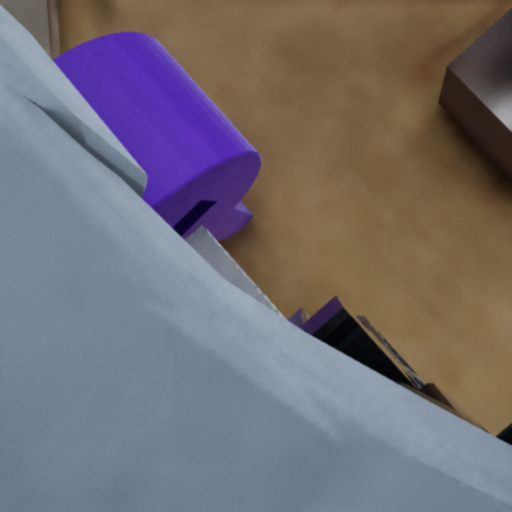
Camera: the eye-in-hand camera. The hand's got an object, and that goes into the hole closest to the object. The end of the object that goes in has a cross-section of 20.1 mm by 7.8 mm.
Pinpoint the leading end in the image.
[174, 251]

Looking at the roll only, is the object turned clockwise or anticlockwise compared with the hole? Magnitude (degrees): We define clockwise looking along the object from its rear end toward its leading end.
Clockwise, 13°

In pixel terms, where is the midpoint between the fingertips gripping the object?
[287, 379]

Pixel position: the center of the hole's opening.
[176, 232]

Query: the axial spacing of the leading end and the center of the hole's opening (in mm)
4.1 mm

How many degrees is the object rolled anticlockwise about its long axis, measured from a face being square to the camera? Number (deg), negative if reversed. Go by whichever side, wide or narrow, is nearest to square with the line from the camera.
7

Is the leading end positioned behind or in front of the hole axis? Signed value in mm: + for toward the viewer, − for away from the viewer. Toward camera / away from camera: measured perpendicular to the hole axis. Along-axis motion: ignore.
2.7

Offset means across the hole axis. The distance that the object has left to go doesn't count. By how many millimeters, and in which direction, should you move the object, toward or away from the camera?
2.7 mm away from the camera

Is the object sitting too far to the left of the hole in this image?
Yes

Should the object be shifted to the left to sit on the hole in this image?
No

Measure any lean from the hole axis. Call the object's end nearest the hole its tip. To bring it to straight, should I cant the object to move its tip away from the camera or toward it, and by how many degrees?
Tip toward the camera, 4°

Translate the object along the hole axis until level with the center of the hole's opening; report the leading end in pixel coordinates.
[164, 239]

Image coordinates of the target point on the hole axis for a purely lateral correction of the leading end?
[186, 244]
